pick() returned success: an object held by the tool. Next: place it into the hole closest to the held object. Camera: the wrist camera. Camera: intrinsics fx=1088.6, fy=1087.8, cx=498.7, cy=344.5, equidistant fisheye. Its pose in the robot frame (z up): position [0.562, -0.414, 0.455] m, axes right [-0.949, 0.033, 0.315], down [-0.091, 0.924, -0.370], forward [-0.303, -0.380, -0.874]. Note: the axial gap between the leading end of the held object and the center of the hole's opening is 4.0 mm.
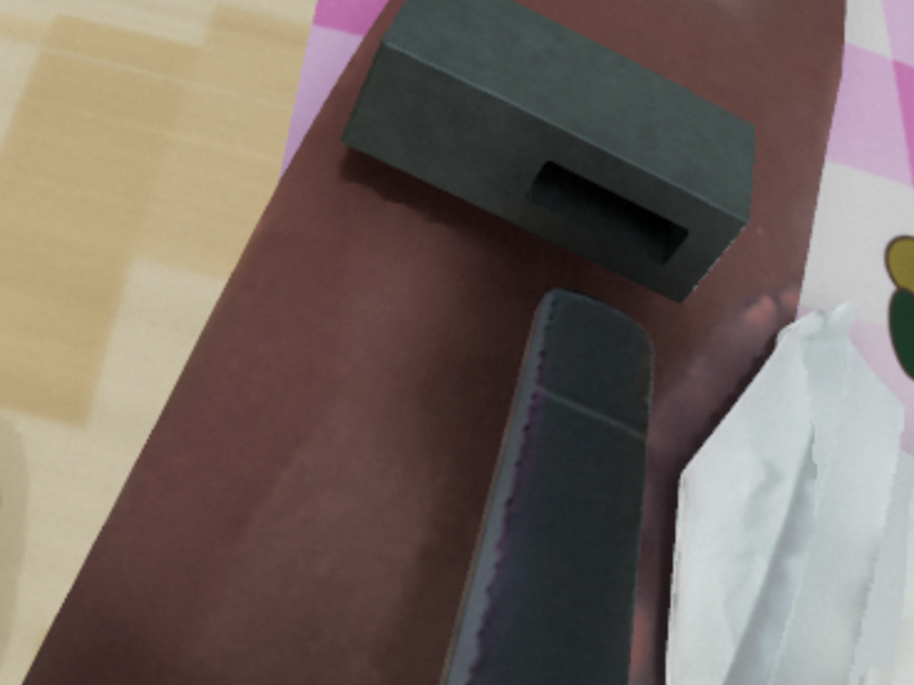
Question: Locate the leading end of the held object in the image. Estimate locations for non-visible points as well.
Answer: (599, 308)
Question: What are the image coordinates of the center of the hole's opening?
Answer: (607, 214)
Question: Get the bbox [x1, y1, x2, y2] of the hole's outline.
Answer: [523, 159, 691, 266]
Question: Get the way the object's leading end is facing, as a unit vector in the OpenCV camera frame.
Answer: [0.15, -0.51, 0.85]
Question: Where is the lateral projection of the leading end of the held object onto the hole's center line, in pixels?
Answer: (603, 230)
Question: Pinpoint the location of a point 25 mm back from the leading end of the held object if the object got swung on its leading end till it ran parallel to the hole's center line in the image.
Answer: (573, 425)
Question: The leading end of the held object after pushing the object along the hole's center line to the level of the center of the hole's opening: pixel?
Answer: (603, 292)
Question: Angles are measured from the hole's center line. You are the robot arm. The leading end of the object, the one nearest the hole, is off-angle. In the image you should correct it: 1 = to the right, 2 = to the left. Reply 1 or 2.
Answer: 1
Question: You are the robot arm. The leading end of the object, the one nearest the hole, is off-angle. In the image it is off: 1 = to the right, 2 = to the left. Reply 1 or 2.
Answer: 2
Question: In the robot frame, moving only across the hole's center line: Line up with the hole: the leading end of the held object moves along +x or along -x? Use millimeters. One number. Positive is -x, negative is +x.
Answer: -5.1
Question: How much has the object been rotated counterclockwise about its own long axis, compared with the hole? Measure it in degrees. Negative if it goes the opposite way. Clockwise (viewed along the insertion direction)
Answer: +1
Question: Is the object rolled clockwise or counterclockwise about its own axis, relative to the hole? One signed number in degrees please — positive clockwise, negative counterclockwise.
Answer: -1
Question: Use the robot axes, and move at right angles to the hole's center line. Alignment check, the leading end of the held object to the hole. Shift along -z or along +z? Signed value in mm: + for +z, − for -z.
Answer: +14.5
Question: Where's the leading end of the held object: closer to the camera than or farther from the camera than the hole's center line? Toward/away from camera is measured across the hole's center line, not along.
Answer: farther
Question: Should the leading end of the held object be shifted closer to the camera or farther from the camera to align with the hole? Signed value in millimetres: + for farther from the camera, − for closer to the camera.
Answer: -16.4
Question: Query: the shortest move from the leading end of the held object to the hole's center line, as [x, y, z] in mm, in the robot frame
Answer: [5.1, -6.2, 14.5]
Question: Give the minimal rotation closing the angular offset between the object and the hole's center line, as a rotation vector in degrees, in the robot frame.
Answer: [-14, 5, 3]
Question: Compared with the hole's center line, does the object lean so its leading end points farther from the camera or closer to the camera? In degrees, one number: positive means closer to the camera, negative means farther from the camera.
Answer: -15
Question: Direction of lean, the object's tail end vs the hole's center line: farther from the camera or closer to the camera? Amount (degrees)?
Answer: 15 degrees closer
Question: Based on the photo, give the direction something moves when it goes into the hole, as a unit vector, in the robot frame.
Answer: [-0.35, -0.90, -0.26]
